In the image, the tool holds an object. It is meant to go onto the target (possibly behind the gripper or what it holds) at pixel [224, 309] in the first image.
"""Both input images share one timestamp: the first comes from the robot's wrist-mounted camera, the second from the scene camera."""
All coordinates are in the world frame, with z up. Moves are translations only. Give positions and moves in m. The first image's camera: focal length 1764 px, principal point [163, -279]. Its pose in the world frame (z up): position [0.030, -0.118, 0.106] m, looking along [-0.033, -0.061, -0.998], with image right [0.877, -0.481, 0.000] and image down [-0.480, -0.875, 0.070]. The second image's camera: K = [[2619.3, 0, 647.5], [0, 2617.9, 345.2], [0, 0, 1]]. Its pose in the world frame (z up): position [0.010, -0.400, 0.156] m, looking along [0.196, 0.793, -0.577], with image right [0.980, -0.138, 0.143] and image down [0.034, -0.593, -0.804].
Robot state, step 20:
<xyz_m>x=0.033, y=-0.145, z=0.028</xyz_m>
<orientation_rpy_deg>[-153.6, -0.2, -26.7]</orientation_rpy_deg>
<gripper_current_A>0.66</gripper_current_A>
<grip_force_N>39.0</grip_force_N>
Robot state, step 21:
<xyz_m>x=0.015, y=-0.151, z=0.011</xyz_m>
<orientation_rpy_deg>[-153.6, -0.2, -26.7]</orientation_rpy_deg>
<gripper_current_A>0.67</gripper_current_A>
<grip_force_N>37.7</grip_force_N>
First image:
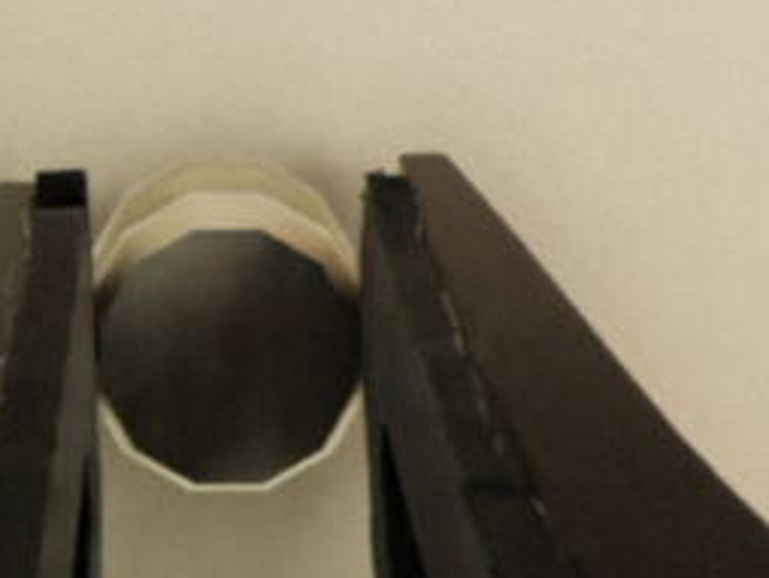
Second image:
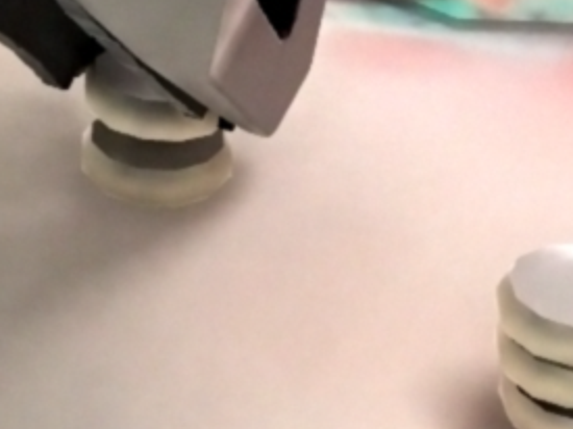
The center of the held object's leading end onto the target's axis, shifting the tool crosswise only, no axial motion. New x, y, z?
x=0.015, y=-0.151, z=0.011
